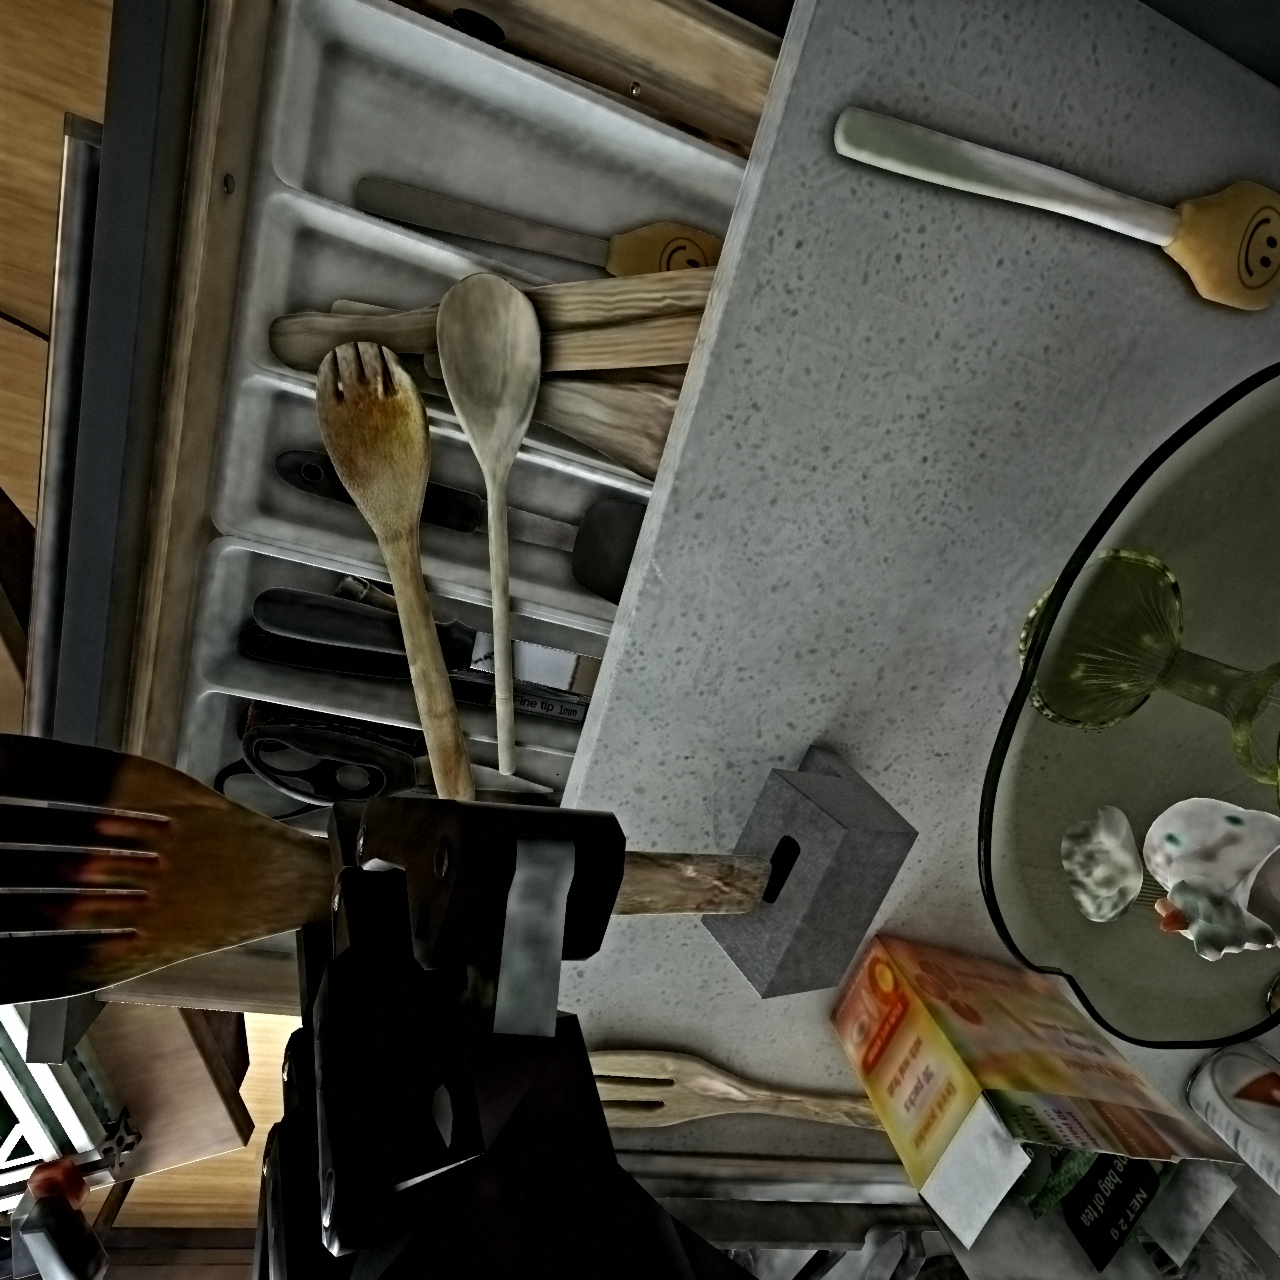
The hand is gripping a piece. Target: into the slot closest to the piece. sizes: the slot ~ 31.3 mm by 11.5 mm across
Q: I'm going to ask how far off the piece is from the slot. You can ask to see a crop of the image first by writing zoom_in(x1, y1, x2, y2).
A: zoom_in(610, 750, 840, 980)
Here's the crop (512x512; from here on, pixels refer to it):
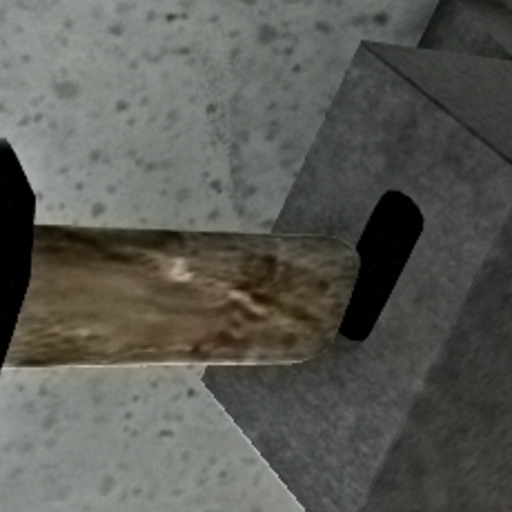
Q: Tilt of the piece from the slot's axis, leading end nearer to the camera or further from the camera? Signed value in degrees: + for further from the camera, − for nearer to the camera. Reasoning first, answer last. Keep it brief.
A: If it were straight, the piece would be seen about 42° from end-on
It's seen about 41° from end-on
Its rear end leans 42 - 41 = 1° nearer to the camera, so its leading end points further from the camera
=> 1
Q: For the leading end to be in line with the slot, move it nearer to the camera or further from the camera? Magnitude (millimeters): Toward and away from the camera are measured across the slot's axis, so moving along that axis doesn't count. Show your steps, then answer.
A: Leading end at x=344, y=299, slot at x=374, y=266
Gap along the axis ≈ 2.2 mm
Pushed straight in, it lands at x=351, y=298
Its miss has a component of 25.5 px further from the camera
Scale that way ≈ 3.98 px/mm
Offset = 25.5 / 3.98 = 6.4 mm
=> nearer, 6.4 mm
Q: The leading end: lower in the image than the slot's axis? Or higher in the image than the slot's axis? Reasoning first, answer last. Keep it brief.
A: Leading end at x=344, y=299, slot at x=374, y=266
Gap along the axis ≈ 2.2 mm
Pushed straight in, it lands at x=351, y=298
Its miss has a component of 32.6 px toward the bottom of the picture
Scale that way ≈ 5.52 px/mm
Offset = 32.6 / 5.52 = 5.9 mm
=> lower
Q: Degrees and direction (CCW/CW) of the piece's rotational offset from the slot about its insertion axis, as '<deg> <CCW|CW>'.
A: 7 CCW
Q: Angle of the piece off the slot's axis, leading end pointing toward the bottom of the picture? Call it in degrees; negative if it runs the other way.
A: 1
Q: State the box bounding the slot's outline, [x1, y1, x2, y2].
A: [330, 190, 423, 340]
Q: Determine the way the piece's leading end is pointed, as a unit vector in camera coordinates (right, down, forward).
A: [0.78, 0.22, 0.58]
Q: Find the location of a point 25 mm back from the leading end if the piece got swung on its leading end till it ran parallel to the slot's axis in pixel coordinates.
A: x=252, y=300
